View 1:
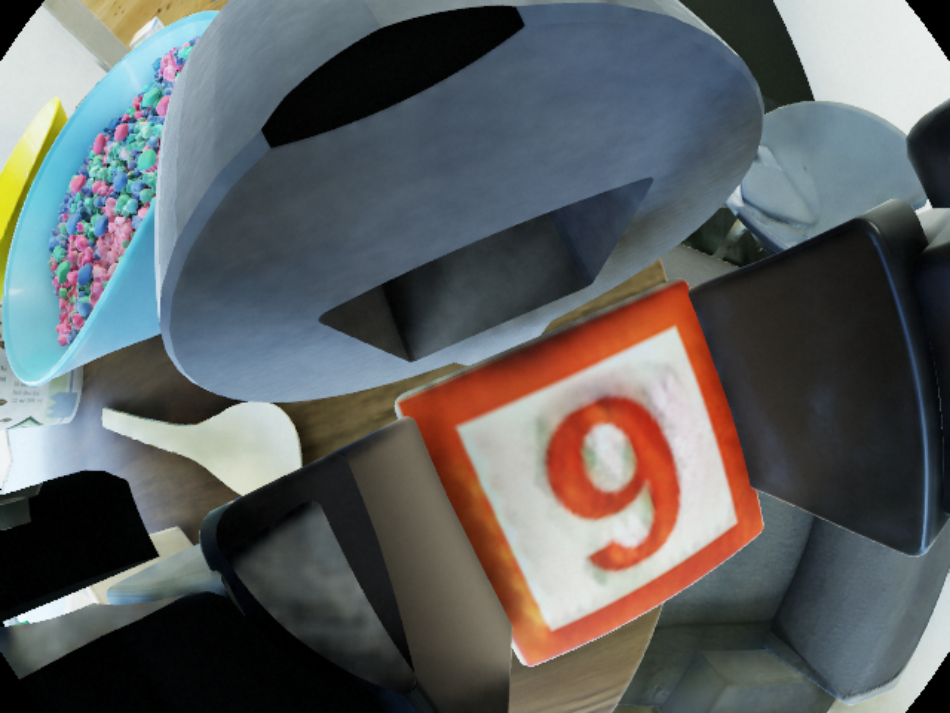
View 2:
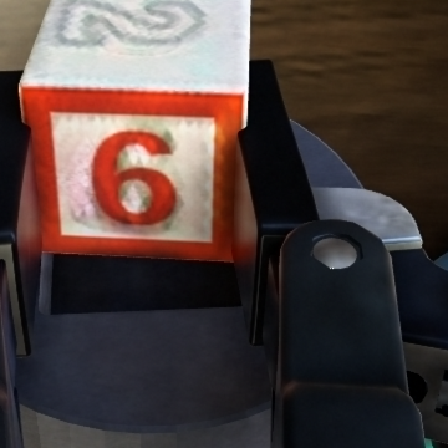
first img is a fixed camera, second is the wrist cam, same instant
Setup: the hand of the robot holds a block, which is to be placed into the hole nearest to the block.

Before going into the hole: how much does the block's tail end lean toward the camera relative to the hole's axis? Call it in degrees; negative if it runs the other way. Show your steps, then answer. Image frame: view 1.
Leading end at (522, 348)
20 mm back along its center line: (582, 495)
If it were straight, that would be at (585, 499)
The difference has a component of 4.4 px away from the camera
At about 2.26 px/mm, that's 4.4 / 2.26 = 1.9 mm
Its tail end leans asin(1.9 / 20) = 5° that way, so its leading end points toward the camera
=> -5

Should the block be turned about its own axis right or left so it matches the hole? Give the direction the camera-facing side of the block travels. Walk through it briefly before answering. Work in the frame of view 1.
Across its leading end, its midline runs from (408, 396) to (623, 305)
Matched to the hole, that would run from (410, 396) to (628, 302)
So it's rolled about 8° right
=> left

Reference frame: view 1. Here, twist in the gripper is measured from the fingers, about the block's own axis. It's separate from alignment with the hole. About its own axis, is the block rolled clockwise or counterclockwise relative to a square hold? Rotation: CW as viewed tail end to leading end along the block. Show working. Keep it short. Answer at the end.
Across its leading end, its midline runs from (408, 396) to (623, 305)
Square in the fingers, that would run from (410, 396) to (628, 302)
So it's rolled about 8° clockwise
=> clockwise

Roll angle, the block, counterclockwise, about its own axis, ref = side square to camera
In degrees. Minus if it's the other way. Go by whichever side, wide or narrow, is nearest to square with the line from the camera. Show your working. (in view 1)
Across its leading end, its midline runs from (408, 396) to (623, 305)
Square to the camera, that would run from (413, 395) to (631, 300)
So it's rolled about 12° clockwise
=> -12

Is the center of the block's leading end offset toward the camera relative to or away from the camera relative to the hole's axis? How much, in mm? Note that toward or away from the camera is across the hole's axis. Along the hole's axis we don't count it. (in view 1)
toward, 0.4 mm
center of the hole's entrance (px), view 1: (497, 294)
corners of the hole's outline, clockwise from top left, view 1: (309, 318), (657, 174), (590, 286), (411, 362)
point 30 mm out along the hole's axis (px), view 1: (592, 516)
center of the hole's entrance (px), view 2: (147, 225)
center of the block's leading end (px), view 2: (147, 194)
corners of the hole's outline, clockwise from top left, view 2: (47, 156), (240, 150), (266, 307), (38, 314)
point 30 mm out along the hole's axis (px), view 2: (145, 79)
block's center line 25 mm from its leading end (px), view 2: (144, 56)
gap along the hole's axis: 7.5 mm
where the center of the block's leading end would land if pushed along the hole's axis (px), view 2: (147, 227)
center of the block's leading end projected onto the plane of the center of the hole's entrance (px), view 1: (498, 293)
